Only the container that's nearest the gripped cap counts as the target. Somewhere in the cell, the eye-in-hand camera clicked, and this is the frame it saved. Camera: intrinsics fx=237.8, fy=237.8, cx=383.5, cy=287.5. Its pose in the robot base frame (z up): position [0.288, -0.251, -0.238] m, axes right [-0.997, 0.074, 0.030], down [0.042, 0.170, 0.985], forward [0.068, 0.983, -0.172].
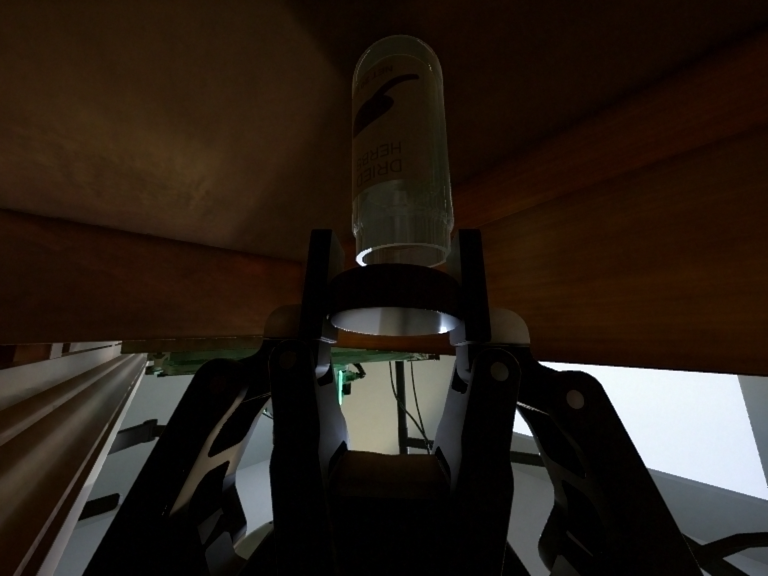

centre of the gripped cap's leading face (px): (394, 291)
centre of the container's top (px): (403, 259)
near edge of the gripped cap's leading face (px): (391, 262)
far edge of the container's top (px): (403, 271)
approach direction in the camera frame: [-0.03, -0.98, 0.17]
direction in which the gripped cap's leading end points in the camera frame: [0.03, -0.93, 0.36]
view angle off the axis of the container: 74°
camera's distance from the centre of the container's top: 9.9 cm
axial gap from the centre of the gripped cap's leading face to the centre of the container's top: 14.8 mm
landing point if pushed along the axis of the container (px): (392, 250)
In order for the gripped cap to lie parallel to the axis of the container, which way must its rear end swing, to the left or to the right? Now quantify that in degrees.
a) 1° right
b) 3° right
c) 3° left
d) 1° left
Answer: b
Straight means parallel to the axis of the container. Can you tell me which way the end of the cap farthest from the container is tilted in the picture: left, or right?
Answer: Left
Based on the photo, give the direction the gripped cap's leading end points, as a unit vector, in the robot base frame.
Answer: [-0.05, 0.19, -0.98]
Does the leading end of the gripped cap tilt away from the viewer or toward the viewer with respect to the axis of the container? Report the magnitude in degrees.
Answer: away, 11°
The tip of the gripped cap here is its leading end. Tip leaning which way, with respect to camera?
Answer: Away from the camera.
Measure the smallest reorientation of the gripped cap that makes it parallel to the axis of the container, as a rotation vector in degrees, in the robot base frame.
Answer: [-11, -3, 0]
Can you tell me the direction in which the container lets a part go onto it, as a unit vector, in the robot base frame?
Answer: [0.00, 0.00, -1.00]
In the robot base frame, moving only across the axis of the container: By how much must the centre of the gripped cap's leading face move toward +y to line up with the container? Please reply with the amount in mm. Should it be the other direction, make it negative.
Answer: +12.3
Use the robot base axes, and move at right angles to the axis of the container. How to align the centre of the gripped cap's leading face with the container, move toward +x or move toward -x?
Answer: -x
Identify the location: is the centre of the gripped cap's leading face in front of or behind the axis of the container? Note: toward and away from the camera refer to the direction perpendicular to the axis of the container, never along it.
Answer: in front
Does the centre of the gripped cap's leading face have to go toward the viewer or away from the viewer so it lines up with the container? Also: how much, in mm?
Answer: away, 12.3 mm
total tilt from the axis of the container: 11°
